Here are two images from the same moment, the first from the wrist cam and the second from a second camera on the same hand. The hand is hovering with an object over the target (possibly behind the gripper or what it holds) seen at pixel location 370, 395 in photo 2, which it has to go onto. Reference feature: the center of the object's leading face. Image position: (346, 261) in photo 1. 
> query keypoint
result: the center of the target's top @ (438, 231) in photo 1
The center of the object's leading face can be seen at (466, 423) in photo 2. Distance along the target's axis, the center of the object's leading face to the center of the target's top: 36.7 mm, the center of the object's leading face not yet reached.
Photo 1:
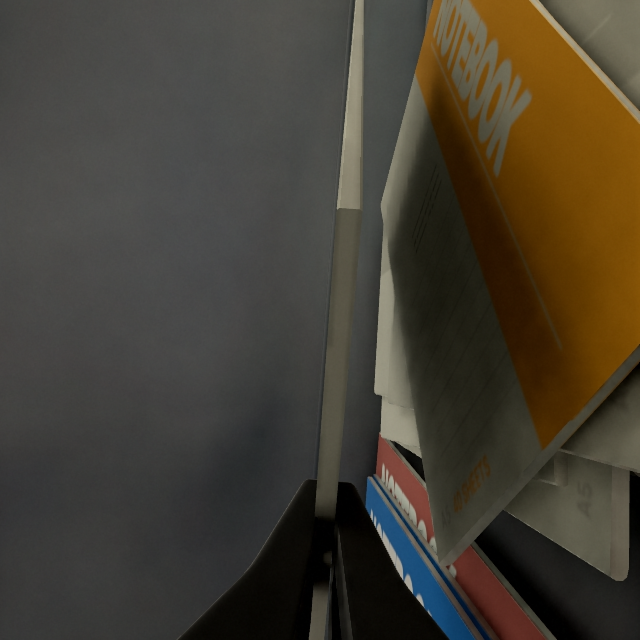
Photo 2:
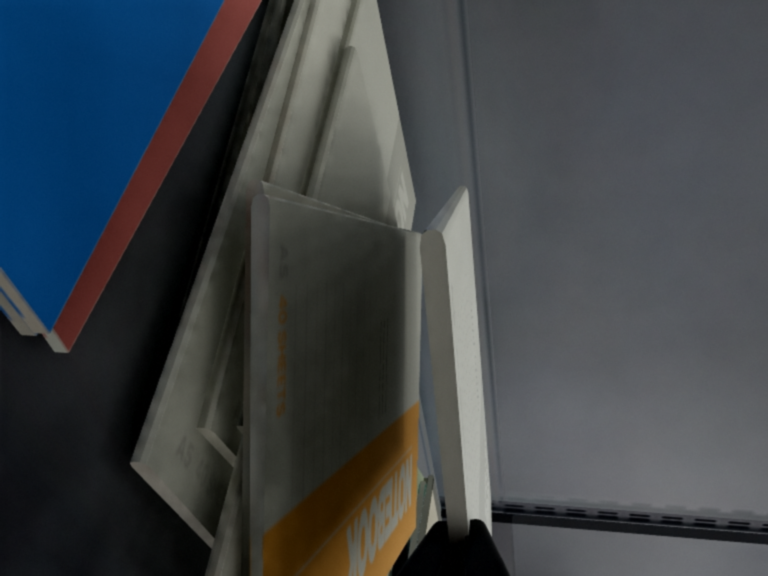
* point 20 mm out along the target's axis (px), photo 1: (386, 226)
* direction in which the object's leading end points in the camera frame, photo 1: [1.00, 0.06, -0.03]
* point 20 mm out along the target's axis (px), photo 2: (426, 397)
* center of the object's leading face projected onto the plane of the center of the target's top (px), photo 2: (351, 417)
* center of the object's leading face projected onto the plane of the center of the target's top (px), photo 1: (454, 269)
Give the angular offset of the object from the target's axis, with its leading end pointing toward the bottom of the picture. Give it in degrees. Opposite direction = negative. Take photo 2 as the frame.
+7
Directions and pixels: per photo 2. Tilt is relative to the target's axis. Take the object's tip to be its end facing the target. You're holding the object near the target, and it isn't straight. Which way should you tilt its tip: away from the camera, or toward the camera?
away
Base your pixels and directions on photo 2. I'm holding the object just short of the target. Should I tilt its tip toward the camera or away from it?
Away from the camera.
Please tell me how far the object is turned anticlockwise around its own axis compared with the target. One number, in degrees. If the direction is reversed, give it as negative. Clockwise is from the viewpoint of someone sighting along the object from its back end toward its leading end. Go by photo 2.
+8
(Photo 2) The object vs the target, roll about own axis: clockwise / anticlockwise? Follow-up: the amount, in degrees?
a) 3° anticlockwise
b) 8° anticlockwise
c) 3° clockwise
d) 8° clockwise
b
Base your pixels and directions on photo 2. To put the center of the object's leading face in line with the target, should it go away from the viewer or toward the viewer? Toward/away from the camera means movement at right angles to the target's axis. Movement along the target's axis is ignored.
away
